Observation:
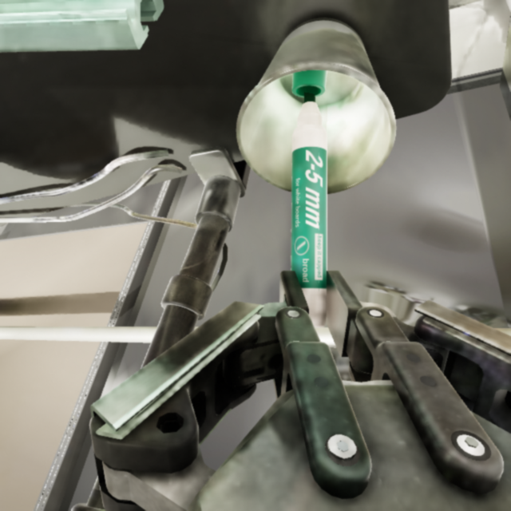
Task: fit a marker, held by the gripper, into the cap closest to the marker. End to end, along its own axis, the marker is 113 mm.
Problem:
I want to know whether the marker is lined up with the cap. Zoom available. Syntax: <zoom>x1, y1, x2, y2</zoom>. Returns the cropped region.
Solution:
<zoom>260, 70, 360, 170</zoom>
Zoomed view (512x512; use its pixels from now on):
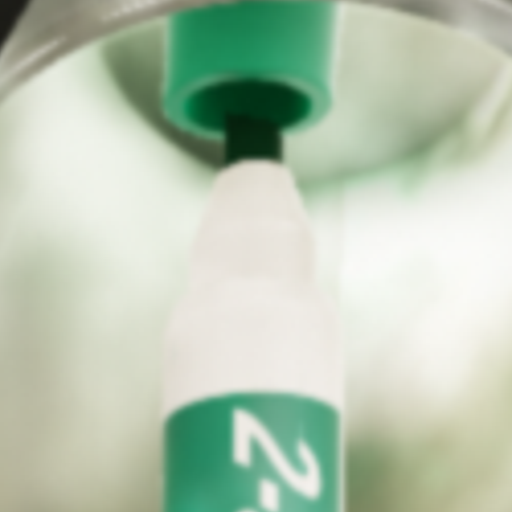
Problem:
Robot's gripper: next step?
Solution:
Swing the marker's rear end 2° to the left and 6° away from the viewer, pivoting on its leading end. Move the marker 2 mm away from the viewer. Then guide it straight in.
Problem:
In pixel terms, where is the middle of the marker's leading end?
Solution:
(247, 114)
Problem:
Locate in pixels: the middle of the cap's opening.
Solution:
(247, 107)
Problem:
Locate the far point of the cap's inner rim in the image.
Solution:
(246, 134)
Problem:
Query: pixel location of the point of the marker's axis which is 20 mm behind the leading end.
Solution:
(246, 316)
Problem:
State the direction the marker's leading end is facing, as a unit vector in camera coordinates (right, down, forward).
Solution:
[0.02, -1.00, 0.09]
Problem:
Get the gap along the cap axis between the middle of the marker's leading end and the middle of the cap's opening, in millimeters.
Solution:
1 mm
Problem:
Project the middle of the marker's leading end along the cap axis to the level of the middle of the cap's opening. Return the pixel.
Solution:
(248, 98)
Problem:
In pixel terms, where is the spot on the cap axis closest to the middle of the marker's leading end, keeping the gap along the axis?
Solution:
(246, 123)
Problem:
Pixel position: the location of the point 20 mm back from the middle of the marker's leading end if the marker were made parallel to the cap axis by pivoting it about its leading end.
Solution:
(237, 324)
